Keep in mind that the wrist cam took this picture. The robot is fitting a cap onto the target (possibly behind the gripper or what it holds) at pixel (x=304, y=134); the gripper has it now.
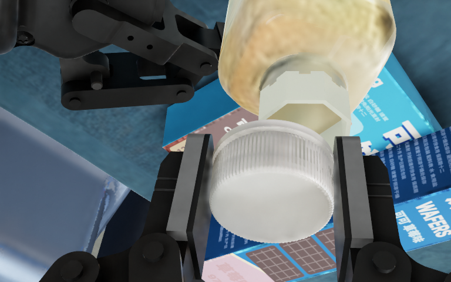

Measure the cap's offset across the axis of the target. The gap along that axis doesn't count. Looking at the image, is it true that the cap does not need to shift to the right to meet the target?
No
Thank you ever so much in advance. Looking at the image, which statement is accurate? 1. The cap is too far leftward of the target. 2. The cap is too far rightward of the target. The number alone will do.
1
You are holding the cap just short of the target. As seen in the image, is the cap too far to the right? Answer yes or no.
No
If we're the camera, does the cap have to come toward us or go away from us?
away from us
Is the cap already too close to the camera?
Yes
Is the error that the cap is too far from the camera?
No
